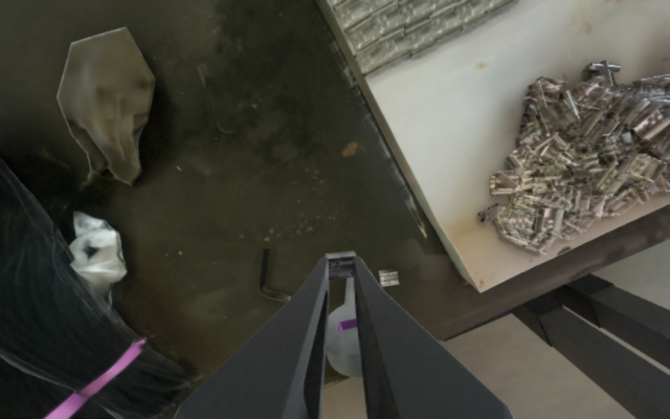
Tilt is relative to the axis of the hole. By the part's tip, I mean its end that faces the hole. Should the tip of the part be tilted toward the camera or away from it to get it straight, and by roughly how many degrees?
Toward the camera, 4°
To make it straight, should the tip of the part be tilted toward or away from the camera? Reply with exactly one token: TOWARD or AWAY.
TOWARD
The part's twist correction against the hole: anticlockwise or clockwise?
The twist correction is clockwise.
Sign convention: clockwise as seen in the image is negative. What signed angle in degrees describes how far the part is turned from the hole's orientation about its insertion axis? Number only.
12
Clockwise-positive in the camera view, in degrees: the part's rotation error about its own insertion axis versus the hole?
-12°
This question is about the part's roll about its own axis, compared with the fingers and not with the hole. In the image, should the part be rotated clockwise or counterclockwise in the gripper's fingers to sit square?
clockwise
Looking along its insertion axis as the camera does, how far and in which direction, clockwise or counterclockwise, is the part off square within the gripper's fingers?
It's 11° counterclockwise off square in the fingers.
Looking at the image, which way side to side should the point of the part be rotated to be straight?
Right
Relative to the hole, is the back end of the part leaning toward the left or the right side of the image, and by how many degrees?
Toward the right side, 14 degrees
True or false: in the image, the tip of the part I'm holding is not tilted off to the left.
False
